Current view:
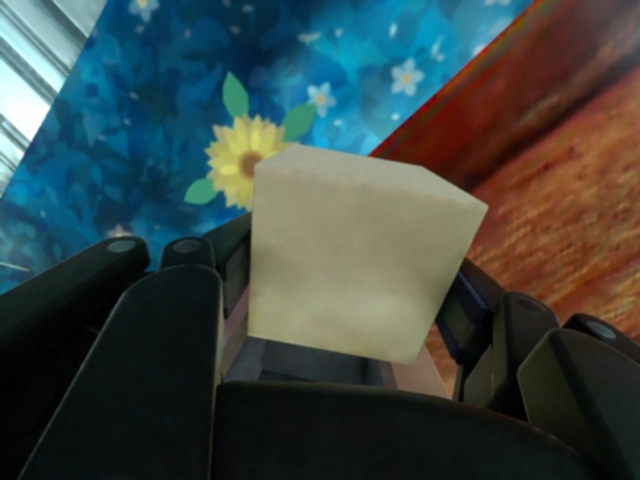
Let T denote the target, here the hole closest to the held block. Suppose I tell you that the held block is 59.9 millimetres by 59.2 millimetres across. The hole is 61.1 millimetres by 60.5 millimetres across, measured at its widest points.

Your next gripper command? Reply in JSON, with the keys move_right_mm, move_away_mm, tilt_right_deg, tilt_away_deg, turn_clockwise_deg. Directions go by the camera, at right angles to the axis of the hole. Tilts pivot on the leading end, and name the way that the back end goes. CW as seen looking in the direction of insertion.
{"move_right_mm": 0.4, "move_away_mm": -11.0, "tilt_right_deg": 0, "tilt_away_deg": 11, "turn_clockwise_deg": 1}

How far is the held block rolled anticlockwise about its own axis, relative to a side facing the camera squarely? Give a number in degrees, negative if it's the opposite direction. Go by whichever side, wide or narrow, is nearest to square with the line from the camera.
6

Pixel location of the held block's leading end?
(332, 297)

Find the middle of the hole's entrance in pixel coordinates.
(317, 370)

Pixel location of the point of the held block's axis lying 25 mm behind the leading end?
(343, 251)

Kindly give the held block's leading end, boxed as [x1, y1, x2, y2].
[246, 255, 412, 367]

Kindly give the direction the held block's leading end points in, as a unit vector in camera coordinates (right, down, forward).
[-0.16, 0.88, 0.44]

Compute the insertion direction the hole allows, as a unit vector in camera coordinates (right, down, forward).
[-0.19, 0.94, 0.27]

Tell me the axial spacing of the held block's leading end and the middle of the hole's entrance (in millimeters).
31.5 mm

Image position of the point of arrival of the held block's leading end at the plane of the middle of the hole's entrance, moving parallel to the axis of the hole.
(320, 353)
